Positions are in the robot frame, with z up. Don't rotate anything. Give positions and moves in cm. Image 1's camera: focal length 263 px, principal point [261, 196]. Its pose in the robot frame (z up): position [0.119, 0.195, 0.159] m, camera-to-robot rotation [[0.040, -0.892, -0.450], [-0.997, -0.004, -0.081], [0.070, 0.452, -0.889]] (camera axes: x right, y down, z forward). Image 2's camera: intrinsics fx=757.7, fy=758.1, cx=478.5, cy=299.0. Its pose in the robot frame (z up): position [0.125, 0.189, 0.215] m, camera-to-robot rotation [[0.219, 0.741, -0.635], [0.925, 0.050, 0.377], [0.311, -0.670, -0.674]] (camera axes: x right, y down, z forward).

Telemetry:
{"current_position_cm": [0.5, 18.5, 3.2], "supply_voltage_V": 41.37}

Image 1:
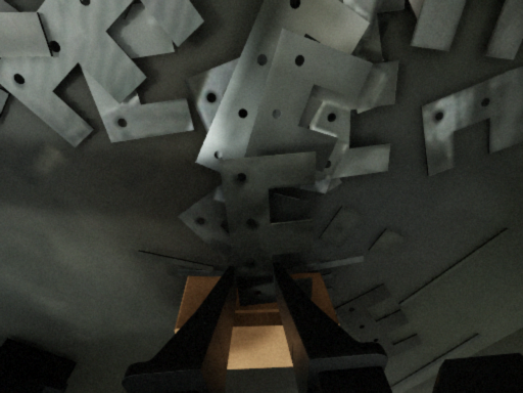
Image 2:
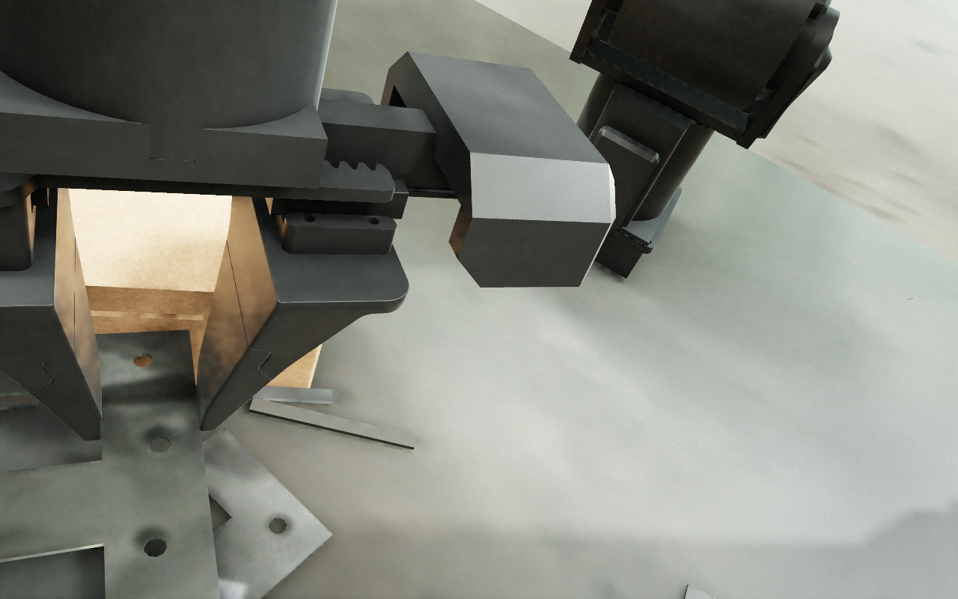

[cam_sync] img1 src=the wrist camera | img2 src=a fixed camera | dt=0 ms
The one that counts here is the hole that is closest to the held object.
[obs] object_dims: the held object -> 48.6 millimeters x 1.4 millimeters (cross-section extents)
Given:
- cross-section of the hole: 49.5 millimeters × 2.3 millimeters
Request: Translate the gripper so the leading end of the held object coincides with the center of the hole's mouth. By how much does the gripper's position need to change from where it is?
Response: [-0.6, 0.3, 0.2]
